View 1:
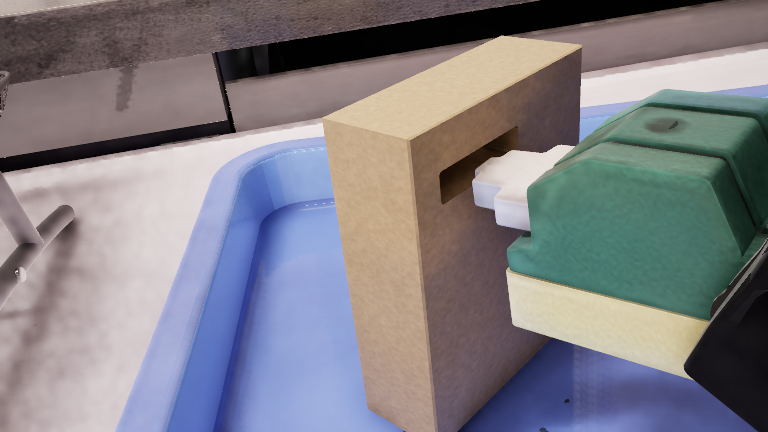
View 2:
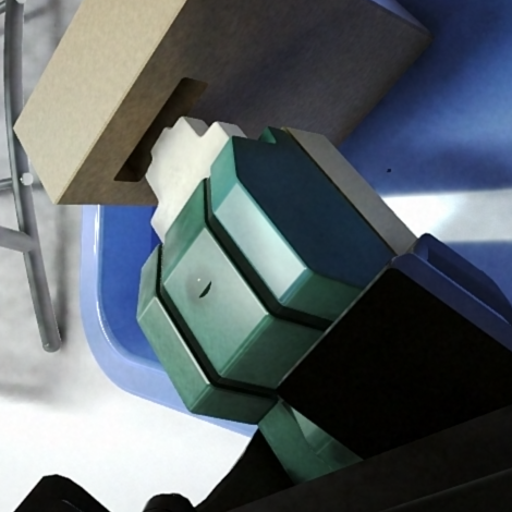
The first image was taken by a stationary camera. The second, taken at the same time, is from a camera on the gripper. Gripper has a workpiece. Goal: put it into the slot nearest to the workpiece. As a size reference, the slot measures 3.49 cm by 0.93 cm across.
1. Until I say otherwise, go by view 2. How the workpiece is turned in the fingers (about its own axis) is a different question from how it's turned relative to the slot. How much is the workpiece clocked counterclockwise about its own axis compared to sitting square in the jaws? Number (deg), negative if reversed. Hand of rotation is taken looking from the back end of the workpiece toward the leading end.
0

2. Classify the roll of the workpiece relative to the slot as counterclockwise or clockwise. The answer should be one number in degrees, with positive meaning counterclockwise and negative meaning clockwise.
2

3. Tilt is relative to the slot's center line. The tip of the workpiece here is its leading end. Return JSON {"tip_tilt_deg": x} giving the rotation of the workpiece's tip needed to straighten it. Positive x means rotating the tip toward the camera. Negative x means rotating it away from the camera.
{"tip_tilt_deg": 5}

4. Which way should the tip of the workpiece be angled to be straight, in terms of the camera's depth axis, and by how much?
Toward the camera, 5°

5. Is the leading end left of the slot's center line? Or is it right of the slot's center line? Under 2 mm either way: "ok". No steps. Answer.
ok

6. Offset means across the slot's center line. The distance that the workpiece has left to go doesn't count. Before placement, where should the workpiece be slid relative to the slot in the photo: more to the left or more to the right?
It should be slid more to the left.

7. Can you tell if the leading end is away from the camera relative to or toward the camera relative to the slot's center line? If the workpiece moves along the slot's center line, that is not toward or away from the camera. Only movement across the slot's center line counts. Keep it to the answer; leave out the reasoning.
Away
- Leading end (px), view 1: (483, 175)
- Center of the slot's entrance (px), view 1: (481, 163)
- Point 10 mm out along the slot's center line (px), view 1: (513, 171)
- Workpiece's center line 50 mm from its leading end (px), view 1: (676, 205)
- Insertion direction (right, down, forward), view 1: [-0.73, -0.26, 0.63]
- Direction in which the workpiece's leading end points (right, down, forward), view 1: [-0.76, -0.17, 0.63]
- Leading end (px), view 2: (168, 140)
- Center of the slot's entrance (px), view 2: (159, 133)
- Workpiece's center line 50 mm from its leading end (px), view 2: (271, 288)
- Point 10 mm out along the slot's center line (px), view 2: (178, 160)
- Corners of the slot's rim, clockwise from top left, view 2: (183, 76), (209, 83), (139, 182), (112, 180)
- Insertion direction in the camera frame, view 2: [-0.52, -0.72, 0.46]
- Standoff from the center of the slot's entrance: 1.3 mm
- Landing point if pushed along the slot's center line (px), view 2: (165, 137)
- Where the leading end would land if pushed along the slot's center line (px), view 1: (479, 174)

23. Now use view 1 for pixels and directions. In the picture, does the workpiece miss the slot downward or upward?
It misses downward in the picture.

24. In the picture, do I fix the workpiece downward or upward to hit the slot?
Fix it upward in the picture.

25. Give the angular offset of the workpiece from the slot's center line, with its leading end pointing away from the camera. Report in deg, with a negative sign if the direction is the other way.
0
